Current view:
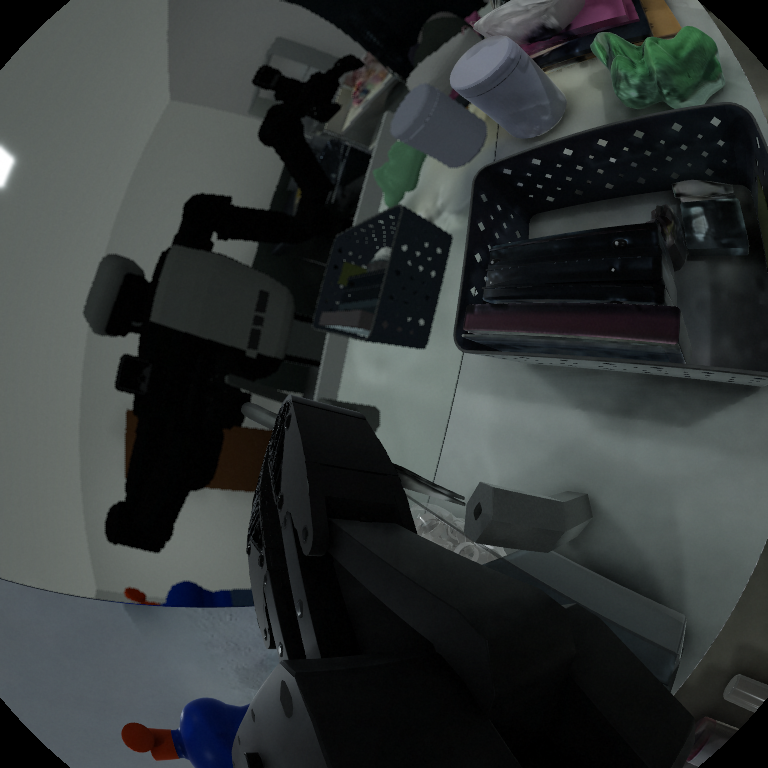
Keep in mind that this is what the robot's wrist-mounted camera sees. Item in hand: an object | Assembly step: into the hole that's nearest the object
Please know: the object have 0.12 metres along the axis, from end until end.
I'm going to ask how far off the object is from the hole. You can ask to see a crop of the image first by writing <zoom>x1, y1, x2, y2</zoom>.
<zoom>410, 450, 510, 550</zoom>
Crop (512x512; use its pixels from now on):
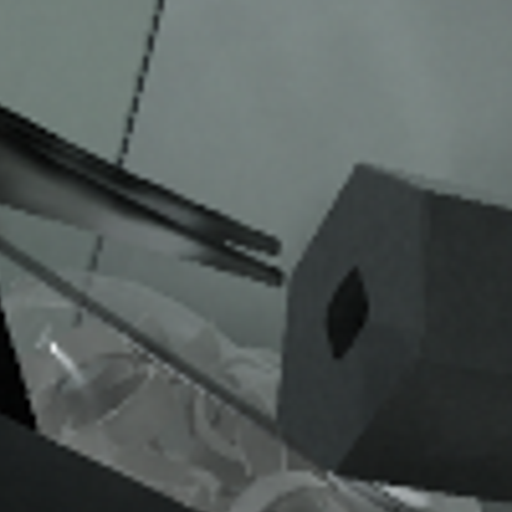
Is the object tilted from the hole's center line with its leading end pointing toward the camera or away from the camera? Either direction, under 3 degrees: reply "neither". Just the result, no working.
neither
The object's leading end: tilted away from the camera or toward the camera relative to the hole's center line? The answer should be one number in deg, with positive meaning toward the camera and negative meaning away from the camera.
0
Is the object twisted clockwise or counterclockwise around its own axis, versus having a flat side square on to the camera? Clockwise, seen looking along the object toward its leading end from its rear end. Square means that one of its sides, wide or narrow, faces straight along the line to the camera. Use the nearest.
Clockwise
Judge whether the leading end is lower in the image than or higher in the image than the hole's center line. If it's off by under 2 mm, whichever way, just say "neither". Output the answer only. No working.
Higher
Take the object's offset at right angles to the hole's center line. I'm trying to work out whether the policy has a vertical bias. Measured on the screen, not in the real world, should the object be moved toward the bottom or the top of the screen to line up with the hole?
Bottom
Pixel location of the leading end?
(280,263)
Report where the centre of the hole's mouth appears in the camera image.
(346,313)
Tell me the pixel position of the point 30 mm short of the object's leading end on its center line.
(8,161)
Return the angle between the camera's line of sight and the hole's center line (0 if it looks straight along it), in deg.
65 degrees
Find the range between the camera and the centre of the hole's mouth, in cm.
18.4 cm
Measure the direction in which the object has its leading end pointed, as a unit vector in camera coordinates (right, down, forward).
[0.91, 0.40, 0.05]
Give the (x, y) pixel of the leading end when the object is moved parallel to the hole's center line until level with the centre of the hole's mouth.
(365,281)
